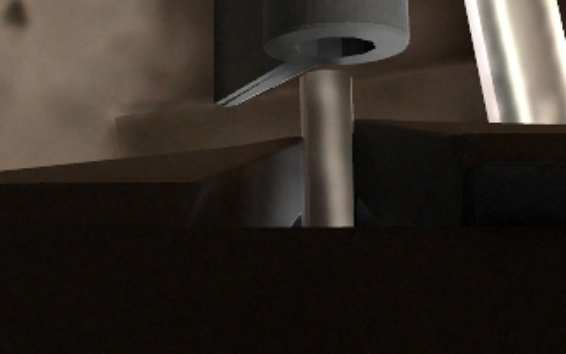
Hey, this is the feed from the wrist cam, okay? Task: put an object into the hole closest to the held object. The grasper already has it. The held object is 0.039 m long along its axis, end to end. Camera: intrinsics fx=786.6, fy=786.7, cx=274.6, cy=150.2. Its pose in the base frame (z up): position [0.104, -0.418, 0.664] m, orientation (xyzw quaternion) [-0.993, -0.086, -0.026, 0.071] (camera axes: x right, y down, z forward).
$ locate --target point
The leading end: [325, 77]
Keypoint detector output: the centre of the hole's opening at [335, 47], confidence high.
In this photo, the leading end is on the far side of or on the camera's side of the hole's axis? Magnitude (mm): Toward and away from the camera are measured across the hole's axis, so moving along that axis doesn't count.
8.6 mm to the far side
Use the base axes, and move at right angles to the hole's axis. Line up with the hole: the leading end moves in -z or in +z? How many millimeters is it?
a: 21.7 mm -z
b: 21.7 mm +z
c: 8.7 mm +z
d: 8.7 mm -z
c
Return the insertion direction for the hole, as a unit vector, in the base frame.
[-0.18, 0.98, 0.00]
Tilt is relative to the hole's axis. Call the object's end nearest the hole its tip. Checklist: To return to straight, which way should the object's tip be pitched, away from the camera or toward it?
The tip should be pitched 5° toward the camera.
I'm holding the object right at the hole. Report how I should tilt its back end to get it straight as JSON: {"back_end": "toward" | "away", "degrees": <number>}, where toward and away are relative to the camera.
{"back_end": "away", "degrees": 5}
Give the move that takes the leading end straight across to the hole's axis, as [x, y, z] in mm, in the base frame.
[0.3, 0.1, 8.7]
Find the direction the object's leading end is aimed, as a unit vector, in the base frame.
[-0.18, 0.98, -0.08]
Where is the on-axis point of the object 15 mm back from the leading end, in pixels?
[328, 173]
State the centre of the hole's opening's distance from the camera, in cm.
11.4 cm
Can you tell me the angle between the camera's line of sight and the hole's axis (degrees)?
75
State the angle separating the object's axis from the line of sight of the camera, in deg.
72
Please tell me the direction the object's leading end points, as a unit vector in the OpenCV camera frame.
[-0.02, -0.98, 0.22]
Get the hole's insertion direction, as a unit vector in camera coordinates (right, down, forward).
[-0.01, -0.99, 0.14]
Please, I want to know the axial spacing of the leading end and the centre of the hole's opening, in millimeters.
2.3
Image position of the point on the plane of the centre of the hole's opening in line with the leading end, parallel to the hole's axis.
[325, 62]
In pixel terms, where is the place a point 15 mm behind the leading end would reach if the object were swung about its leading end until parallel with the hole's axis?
[327, 174]
